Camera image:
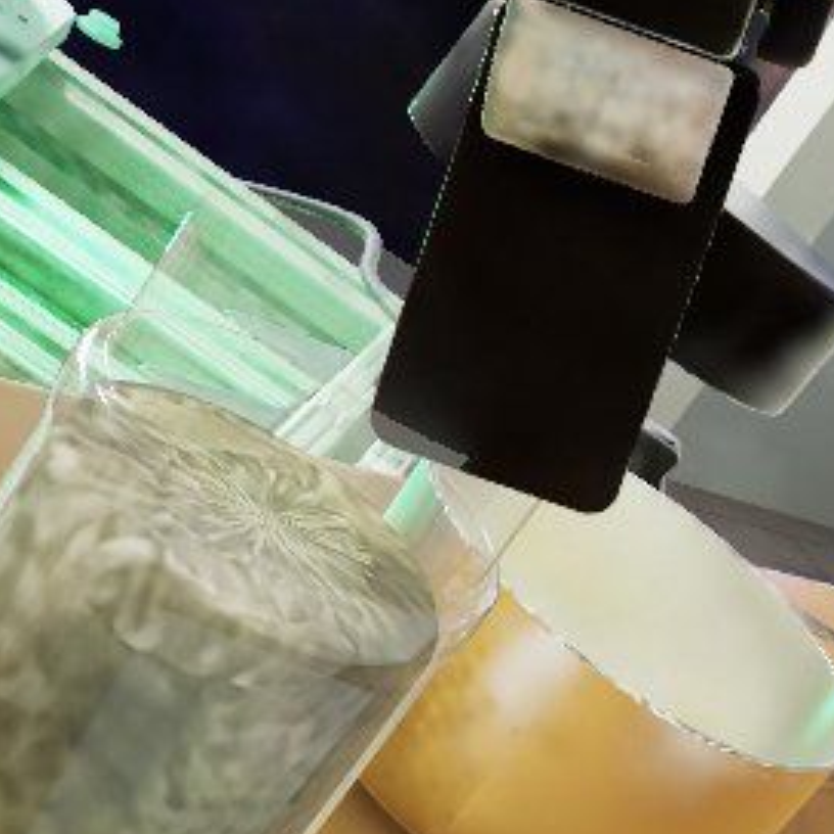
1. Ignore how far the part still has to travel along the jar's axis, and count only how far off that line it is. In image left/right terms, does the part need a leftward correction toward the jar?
Yes
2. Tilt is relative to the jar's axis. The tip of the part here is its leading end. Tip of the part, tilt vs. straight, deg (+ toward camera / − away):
4.7°
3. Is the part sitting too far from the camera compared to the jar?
Yes
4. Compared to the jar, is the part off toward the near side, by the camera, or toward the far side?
Toward the far side, 13 mm.
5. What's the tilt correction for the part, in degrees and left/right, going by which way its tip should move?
3.2° right
